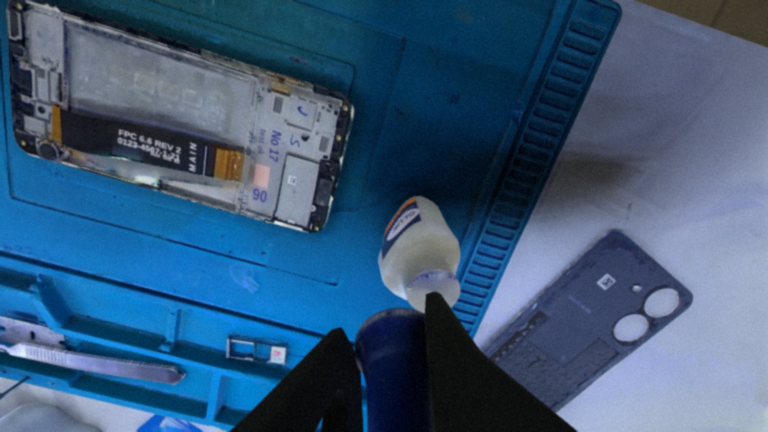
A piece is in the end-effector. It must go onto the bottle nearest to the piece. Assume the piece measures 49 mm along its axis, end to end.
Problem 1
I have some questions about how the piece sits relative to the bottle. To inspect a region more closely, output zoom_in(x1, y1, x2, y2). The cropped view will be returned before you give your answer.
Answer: zoom_in(280, 172, 540, 432)
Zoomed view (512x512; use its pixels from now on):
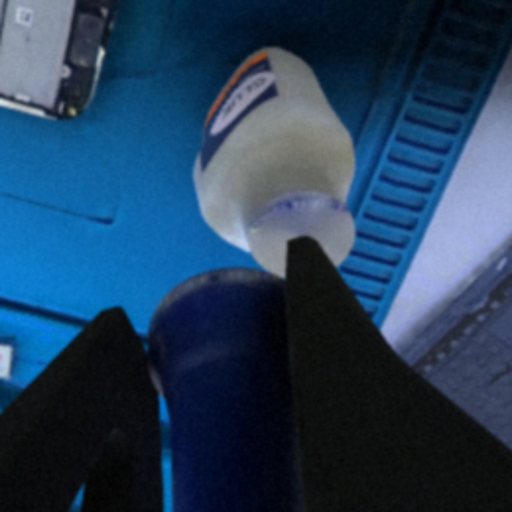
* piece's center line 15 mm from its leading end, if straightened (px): (235, 422)
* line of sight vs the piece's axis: 39°
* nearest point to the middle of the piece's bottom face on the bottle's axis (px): (320, 317)
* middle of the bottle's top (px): (301, 237)
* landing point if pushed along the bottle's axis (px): (229, 250)
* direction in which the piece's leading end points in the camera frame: [0.01, -0.29, 0.96]
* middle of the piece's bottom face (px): (232, 332)
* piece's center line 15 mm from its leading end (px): (237, 421)
